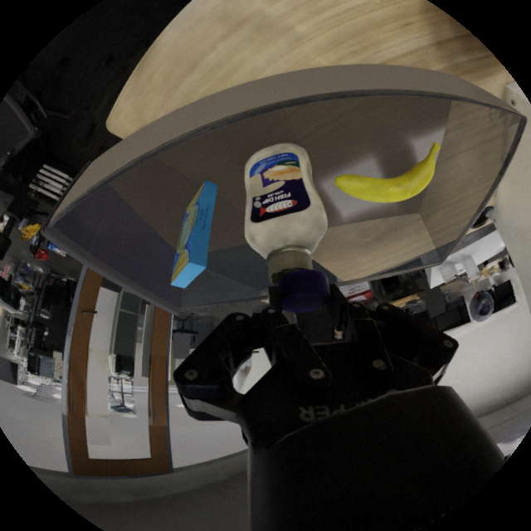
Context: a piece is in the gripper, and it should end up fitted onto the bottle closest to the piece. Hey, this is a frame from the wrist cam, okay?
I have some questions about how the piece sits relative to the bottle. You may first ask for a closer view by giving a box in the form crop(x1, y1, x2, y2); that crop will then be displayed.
crop(240, 210, 350, 320)
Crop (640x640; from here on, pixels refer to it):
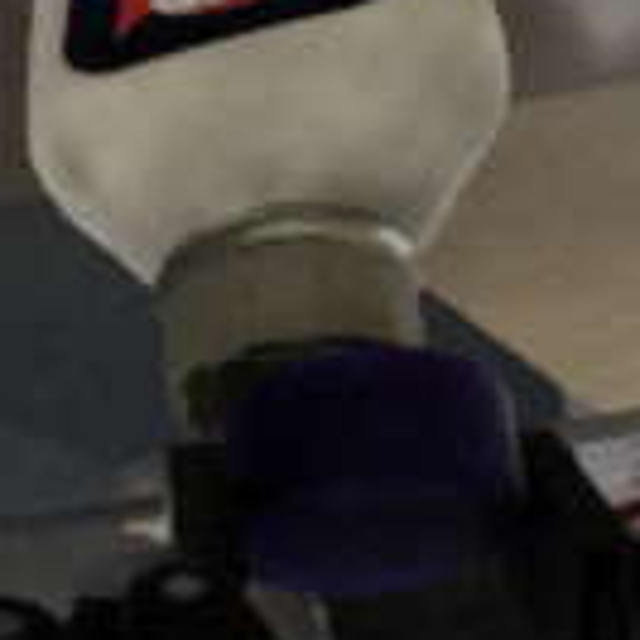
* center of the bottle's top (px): (301, 397)
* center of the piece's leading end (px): (361, 423)
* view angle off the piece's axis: 63°
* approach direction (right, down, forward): [-0.05, -0.88, 0.48]
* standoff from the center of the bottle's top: 4.9 mm
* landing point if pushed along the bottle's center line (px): (356, 391)
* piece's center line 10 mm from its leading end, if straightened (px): (370, 492)
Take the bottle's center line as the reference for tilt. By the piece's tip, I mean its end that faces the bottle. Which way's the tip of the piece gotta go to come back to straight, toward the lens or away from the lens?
Toward
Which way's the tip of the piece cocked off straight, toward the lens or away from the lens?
Away
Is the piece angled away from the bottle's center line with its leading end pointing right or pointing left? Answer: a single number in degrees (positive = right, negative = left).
0
